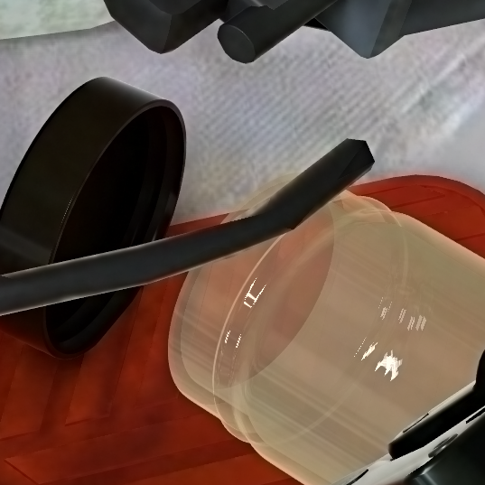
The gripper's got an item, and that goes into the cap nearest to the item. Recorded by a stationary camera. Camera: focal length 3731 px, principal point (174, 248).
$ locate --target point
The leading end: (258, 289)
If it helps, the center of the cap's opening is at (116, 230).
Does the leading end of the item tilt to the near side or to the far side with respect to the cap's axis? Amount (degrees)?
Far side, 13°
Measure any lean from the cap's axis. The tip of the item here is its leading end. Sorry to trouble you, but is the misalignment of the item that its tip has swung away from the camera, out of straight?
Yes
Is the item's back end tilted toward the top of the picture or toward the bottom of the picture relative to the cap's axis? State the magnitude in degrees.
Down, 7°
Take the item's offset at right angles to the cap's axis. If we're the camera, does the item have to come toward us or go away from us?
away from us
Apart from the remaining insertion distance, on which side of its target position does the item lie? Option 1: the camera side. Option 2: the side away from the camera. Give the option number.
1
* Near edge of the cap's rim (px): (70, 210)
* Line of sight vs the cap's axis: 69°
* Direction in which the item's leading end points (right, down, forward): [-0.72, -0.44, 0.54]
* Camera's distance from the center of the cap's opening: 65.5 cm
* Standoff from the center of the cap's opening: 30.3 mm
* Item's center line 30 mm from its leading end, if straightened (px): (412, 356)
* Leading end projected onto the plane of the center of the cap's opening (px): (106, 223)
